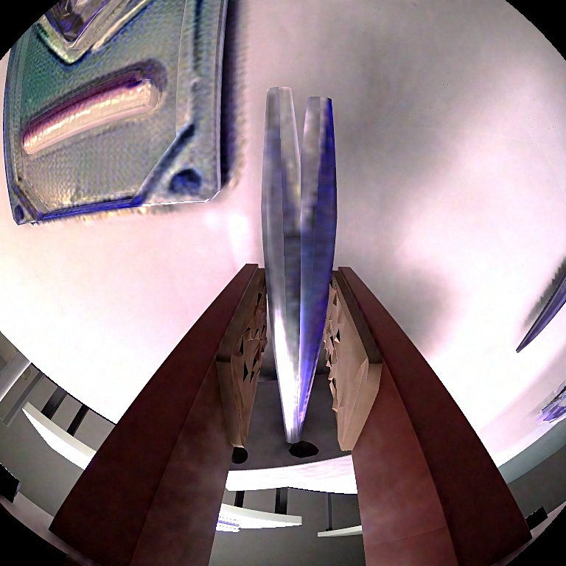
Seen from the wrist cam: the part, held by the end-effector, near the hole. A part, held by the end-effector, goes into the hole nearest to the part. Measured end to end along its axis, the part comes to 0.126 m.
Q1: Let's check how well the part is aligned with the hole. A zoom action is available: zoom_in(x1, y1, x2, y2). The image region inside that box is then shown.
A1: zoom_in(250, 390, 350, 490)
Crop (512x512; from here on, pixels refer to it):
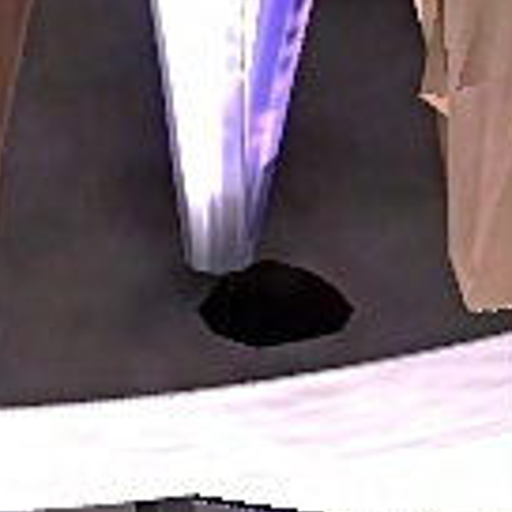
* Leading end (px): [219, 260]
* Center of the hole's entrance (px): [273, 301]
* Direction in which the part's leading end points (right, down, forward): [0.01, 0.91, 0.41]
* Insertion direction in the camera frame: [0.01, 0.88, 0.48]
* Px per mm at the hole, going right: 11.6
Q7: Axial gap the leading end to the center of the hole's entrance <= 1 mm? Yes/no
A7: Yes
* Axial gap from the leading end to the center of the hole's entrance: 0 mm
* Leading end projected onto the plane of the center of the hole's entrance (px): [219, 260]
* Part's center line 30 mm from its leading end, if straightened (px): [226, 85]
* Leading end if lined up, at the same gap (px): [273, 301]
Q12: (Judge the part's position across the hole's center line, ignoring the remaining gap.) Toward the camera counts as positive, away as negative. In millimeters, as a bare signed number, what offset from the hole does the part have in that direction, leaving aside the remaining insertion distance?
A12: -4
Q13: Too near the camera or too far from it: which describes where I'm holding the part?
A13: Too far from it.
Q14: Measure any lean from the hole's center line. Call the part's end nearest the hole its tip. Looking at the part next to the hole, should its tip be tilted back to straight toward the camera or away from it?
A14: Its tip should be tilted back away from the camera.
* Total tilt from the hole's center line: 4°
